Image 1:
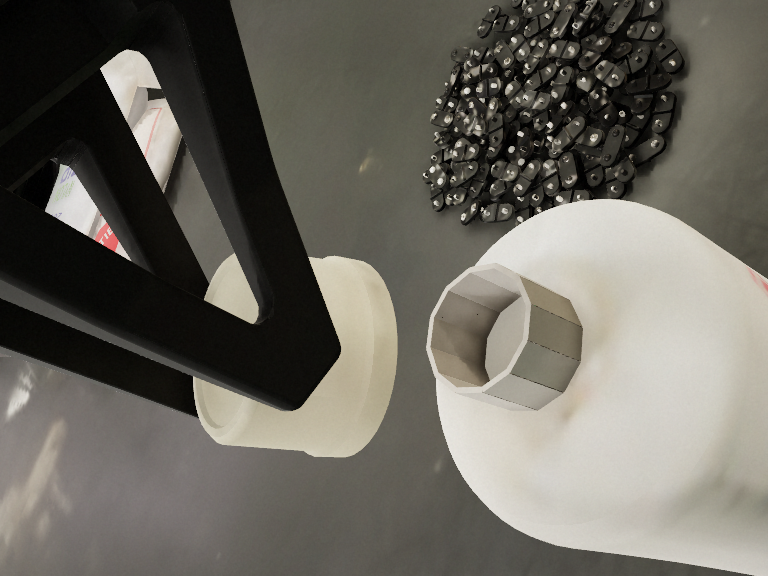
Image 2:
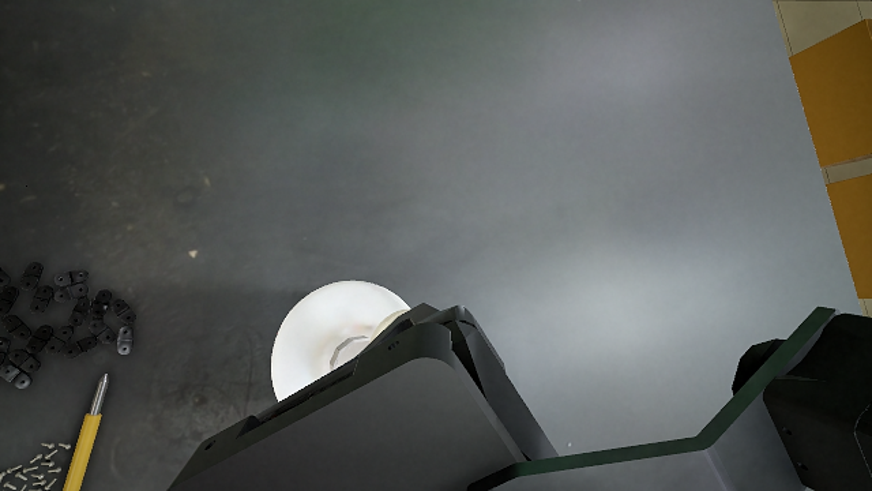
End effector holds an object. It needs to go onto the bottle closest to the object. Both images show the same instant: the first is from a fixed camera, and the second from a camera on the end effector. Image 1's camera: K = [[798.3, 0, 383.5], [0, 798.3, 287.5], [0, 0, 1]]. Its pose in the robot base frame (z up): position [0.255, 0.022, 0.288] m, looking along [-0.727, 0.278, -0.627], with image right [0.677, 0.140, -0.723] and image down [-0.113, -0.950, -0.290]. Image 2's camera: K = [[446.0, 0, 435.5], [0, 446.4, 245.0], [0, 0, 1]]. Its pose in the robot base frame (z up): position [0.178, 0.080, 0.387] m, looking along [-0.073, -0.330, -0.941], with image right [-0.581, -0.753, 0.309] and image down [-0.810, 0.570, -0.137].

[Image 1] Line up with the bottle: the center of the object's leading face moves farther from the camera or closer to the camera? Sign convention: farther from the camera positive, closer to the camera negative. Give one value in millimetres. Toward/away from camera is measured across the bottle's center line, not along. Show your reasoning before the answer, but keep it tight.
Leading end at [346, 357], bottle at [475, 327]
Gap along the axis ≈ 38.2 mm
Pushed straight on, it lands at [470, 396]
Its miss has a component of 18.0 px closer to the camera
Scale that way ≈ 3.14 px/mm
Offset = 18.0 / 3.14 = 5.7 mm
Final answer: 5.7
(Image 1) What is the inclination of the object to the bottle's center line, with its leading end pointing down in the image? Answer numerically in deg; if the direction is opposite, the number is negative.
-10
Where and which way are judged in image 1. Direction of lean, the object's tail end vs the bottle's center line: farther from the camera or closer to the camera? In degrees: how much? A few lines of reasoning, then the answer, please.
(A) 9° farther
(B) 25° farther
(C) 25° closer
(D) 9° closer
If it were straight, the object would be seen about 52° from end-on
It's seen about 61° from end-on
Its tail end leans 61 - 52 = 9° farther from the camera, so its leading end points closer to the camera
Final answer: A
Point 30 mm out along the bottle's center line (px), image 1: [384, 291]
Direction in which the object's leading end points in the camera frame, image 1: [0.84, 0.15, 0.52]
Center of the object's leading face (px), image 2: [407, 354]
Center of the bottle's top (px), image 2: [364, 369]
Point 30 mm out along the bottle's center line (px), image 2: [375, 378]
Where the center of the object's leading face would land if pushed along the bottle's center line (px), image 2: [389, 347]
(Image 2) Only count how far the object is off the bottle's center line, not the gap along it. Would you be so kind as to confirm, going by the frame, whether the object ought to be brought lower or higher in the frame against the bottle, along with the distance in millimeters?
Lower, 10.8 mm
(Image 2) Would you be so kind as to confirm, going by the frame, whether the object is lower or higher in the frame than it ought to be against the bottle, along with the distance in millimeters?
Higher, 10.8 mm
